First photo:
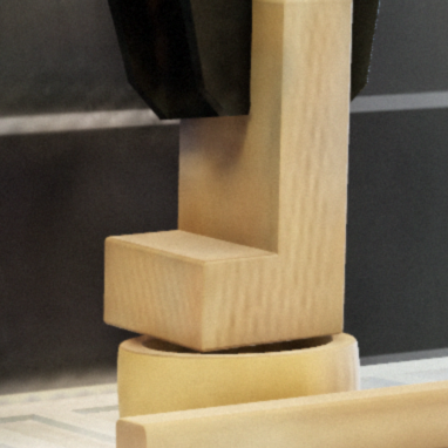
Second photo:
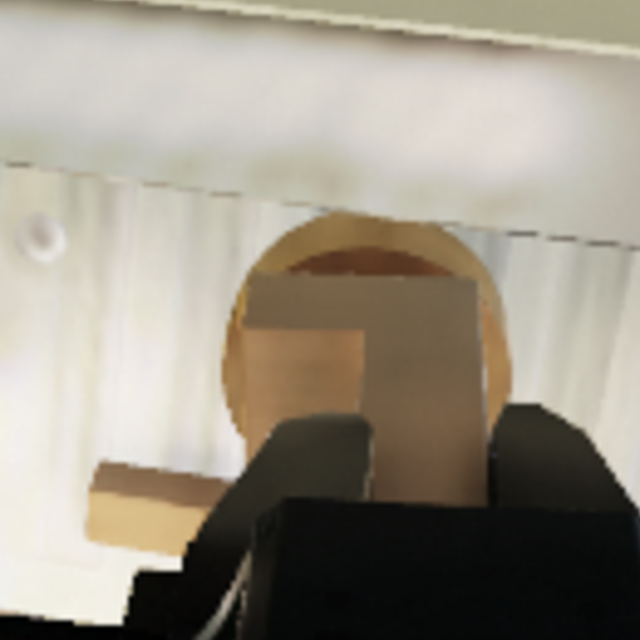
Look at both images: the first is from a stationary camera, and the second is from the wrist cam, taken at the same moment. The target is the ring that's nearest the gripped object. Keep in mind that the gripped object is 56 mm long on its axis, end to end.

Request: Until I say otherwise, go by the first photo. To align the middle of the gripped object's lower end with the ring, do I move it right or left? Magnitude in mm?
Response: Right, 2 mm
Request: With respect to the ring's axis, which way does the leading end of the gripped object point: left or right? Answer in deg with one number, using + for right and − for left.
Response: -3
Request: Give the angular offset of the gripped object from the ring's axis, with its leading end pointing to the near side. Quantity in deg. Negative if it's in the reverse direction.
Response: -4
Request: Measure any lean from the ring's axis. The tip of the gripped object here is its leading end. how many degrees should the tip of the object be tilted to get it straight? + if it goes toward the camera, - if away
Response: +4°
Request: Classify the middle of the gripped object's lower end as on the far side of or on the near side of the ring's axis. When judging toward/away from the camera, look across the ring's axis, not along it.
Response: Far side
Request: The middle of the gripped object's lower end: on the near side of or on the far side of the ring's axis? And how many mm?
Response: Far side, 3 mm
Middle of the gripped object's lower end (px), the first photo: (222, 329)
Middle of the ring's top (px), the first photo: (237, 343)
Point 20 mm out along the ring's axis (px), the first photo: (234, 223)
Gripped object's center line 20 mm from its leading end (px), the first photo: (225, 211)
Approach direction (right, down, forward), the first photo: [0.03, 1.00, 0.10]
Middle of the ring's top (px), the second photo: (366, 381)
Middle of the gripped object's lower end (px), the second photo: (363, 365)
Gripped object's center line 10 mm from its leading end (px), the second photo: (360, 405)
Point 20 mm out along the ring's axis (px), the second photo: (363, 453)
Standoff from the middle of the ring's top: 2 mm
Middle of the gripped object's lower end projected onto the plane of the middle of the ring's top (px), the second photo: (363, 358)
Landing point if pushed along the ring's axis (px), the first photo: (223, 341)
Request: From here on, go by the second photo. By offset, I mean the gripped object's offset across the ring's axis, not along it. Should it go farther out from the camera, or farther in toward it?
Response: Farther out from the camera, 3 mm.
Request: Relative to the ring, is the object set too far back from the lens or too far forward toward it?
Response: Too far forward toward the lens, 3 mm.
